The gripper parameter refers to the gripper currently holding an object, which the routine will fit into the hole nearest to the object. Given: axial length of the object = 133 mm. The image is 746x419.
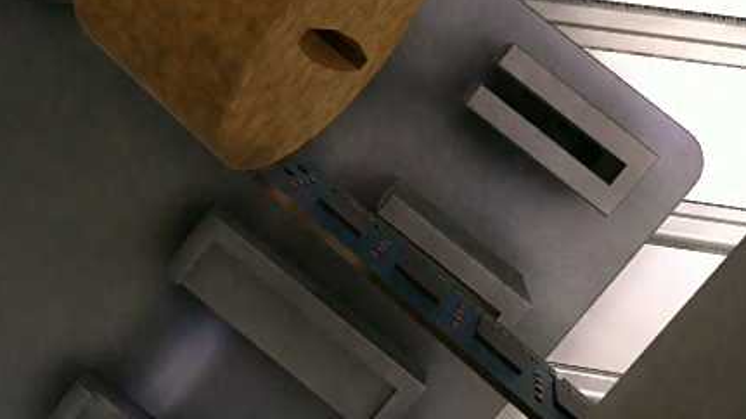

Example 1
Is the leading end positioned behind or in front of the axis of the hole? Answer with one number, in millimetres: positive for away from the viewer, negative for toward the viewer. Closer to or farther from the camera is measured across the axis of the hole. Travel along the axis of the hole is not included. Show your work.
Leading end at x=284, y=169, hole at x=336, y=51
Gap along the axis ≈ 8.9 mm
Pushed straight in, it lands at x=245, y=133
Its miss has a component of 14.8 px toward the viewer
Scale that way ≈ 2.08 px/mm
Offset = 14.8 / 2.08 = 7.1 mm
Final answer: -7.1
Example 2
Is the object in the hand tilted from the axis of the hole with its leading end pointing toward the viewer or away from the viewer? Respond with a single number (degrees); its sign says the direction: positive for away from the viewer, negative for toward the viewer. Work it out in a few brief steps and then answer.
If it were straight, the object would be seen about 73° from end-on
It's seen about 80° from end-on
Its tail end leans 80 - 73 = 7° away from the viewer, so its leading end points toward the viewer
Final answer: -7
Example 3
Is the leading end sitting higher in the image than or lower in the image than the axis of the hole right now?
Lower
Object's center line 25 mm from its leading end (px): x=406, y=273
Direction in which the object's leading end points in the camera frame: [-0.76, -0.63, 0.17]
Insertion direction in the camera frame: [-0.73, -0.62, 0.28]
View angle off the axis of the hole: 70 deg
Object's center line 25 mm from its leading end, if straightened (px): x=402, y=276
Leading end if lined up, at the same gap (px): x=375, y=84
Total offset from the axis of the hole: 21.3 mm
